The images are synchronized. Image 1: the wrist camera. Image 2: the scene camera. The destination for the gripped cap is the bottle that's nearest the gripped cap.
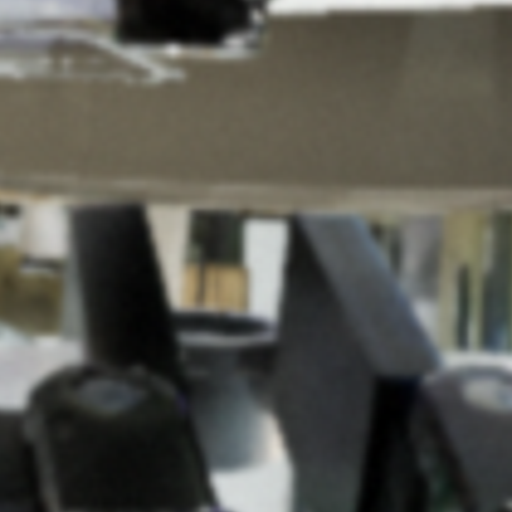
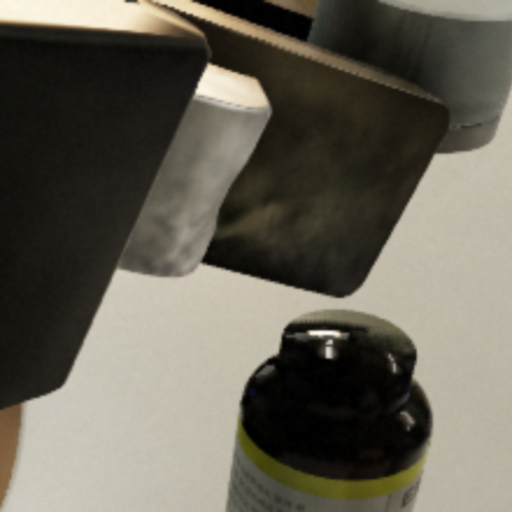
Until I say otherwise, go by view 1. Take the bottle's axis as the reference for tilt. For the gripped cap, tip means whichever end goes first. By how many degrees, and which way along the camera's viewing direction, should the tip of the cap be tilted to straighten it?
6° away from the camera
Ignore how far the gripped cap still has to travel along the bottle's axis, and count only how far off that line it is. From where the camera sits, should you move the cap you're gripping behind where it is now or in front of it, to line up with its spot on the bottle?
In front
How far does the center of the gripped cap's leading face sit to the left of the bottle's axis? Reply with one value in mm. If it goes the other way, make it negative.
-1.7
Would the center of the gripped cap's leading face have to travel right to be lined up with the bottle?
no
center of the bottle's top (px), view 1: (189, 49)
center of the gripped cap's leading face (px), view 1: (194, 323)
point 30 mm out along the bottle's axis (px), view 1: (177, 335)
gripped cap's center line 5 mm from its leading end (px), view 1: (191, 370)
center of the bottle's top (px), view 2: (348, 345)
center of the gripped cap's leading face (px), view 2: (393, 112)
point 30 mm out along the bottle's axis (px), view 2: (393, 111)
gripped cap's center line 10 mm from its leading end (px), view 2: (420, 20)
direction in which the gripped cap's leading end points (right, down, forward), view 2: [-0.12, 0.81, 0.57]
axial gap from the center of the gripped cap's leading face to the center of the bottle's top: 28.7 mm
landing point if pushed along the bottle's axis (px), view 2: (351, 334)
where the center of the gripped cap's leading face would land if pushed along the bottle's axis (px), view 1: (205, 51)
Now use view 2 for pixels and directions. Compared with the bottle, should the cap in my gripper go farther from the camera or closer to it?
It should go closer to the camera.
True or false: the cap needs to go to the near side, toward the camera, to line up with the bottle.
True
